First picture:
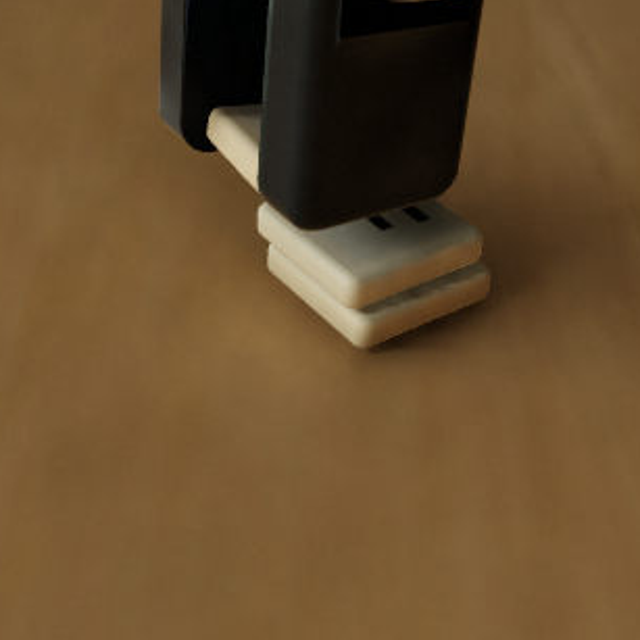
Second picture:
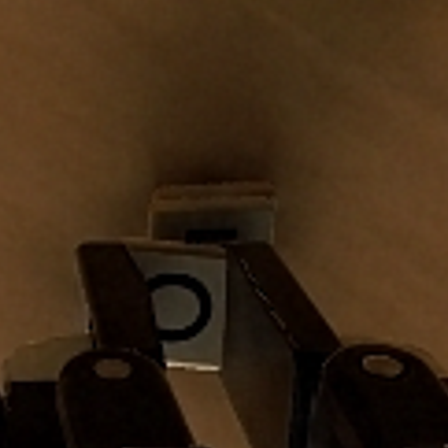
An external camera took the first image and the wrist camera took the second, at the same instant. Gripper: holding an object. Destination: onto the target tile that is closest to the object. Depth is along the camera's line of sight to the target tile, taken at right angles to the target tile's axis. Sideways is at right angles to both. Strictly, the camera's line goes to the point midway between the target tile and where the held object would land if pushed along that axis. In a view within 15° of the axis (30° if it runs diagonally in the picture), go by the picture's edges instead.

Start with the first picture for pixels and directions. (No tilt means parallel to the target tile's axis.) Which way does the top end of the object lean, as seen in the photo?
Right

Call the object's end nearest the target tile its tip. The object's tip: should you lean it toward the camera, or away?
away

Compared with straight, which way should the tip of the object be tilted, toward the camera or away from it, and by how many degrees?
Away from the camera, 7°

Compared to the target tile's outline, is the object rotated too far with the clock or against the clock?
with

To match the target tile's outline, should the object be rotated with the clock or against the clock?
against

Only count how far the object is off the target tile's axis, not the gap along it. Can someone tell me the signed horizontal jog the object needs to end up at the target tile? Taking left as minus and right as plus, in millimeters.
+7 mm

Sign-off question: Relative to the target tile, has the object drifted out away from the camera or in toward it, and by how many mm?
Out away from the camera, 4 mm
